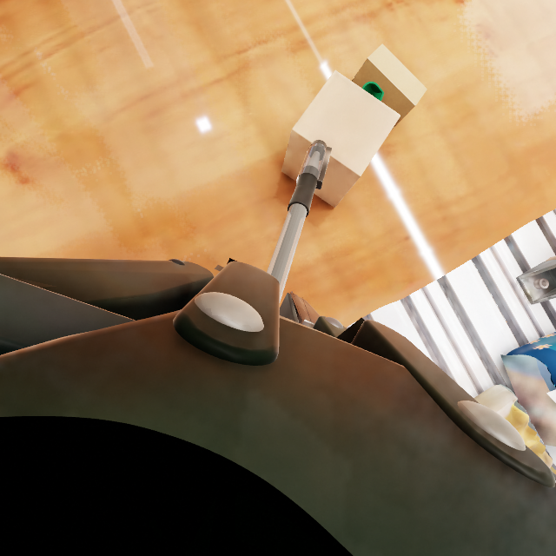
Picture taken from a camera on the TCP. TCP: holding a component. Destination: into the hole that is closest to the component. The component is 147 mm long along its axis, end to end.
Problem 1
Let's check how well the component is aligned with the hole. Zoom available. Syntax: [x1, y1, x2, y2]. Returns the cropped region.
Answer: [250, 30, 460, 240]
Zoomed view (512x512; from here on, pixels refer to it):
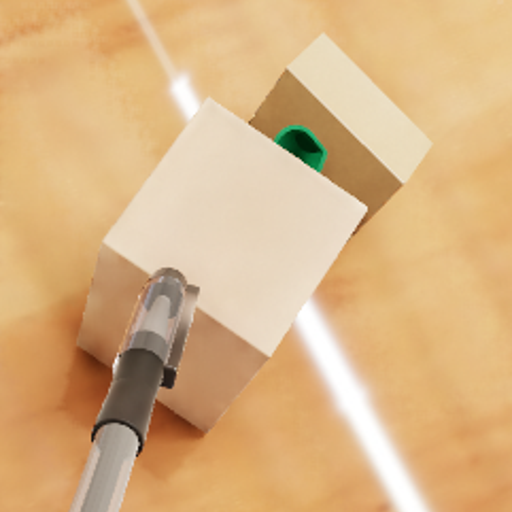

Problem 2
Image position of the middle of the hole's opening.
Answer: (298, 153)

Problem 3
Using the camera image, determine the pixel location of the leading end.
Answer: (172, 287)

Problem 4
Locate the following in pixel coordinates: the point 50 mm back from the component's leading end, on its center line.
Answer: (137, 398)

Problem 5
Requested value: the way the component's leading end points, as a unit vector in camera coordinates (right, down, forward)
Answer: [0.24, -0.75, 0.61]

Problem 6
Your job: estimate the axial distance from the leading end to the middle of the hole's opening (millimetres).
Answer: 104.6 mm

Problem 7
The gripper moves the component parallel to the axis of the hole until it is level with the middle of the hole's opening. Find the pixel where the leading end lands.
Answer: (313, 132)

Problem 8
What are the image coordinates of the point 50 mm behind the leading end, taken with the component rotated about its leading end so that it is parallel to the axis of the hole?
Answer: (76, 393)

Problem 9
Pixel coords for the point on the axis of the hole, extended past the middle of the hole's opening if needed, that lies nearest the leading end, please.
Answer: (159, 308)

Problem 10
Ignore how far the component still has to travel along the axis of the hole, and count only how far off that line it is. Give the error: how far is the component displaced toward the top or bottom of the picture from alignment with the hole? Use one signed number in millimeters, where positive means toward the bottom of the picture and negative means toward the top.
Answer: -7.3 mm

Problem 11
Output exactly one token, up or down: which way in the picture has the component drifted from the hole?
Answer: up

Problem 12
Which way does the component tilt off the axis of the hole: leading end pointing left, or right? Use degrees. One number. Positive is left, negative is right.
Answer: 17
